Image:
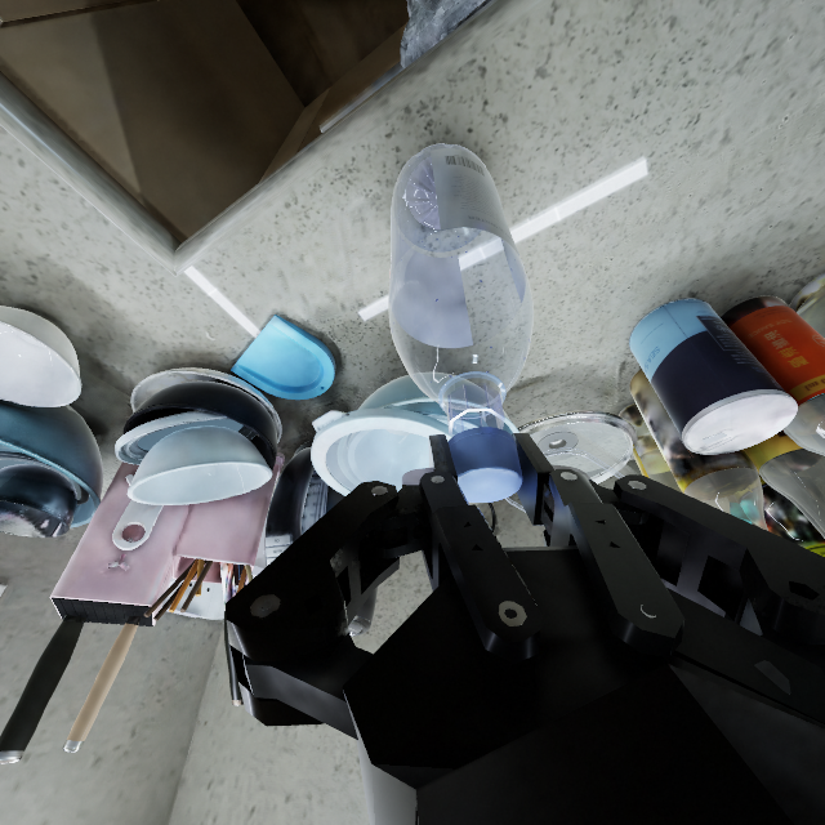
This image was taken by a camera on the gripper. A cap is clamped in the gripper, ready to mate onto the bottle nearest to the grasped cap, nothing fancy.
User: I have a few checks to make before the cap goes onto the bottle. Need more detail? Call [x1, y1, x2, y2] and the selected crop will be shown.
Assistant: [420, 350, 560, 490]
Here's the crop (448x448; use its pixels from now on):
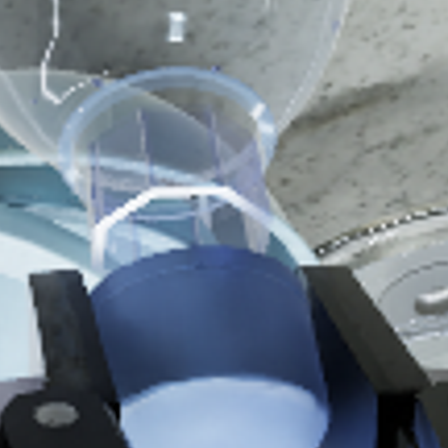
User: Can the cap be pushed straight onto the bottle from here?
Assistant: Not yet. Shift the cap 5.6 mm toward the viewer. Then guide it straight on.
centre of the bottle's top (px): (180, 245)
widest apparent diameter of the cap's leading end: 230 px
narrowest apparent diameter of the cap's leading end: 128 px
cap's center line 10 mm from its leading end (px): (201, 378)
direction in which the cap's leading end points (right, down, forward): [-0.02, -0.77, 0.64]
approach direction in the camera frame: [-0.01, -0.76, 0.65]
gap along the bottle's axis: 7.2 mm
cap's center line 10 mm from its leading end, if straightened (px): (201, 378)
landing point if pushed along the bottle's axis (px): (184, 270)
